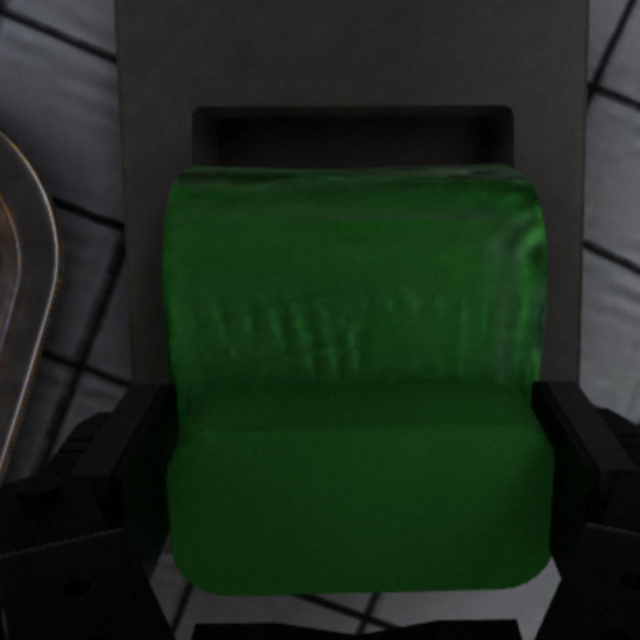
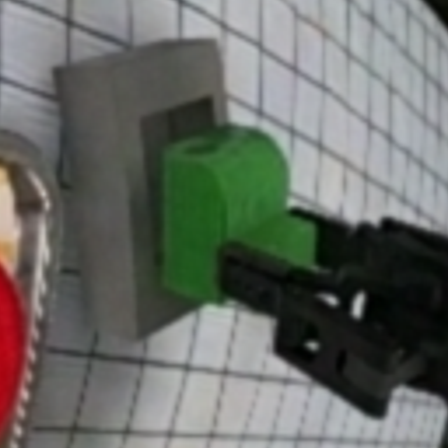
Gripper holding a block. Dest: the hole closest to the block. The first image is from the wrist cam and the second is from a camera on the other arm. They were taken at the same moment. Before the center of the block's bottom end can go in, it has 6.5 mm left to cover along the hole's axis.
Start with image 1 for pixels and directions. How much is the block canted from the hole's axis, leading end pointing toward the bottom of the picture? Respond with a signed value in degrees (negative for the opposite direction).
-7
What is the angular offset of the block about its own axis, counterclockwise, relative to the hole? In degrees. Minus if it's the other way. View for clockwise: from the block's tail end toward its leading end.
0
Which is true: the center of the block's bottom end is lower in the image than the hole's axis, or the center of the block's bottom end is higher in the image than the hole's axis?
lower
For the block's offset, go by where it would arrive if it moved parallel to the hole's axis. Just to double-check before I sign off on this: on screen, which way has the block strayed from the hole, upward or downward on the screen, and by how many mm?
Downward, 10 mm
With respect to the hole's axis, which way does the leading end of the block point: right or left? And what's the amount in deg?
left, 1 deg
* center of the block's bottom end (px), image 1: (350, 318)
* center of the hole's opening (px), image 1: (354, 265)
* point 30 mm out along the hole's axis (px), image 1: (352, 281)
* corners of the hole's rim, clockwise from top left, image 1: (189, 106), (514, 104), (510, 415), (200, 418)
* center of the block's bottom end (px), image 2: (197, 202)
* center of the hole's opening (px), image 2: (186, 178)
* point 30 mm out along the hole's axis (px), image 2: (234, 184)
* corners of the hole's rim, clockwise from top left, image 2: (138, 118), (212, 94), (225, 231), (153, 267)
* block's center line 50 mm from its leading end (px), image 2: (281, 230)
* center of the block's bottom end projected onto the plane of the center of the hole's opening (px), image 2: (187, 201)
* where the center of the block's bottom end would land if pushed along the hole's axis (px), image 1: (350, 314)
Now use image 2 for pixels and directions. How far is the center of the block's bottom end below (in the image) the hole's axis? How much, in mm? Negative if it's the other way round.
+10
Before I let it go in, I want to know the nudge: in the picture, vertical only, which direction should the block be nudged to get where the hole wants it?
Up
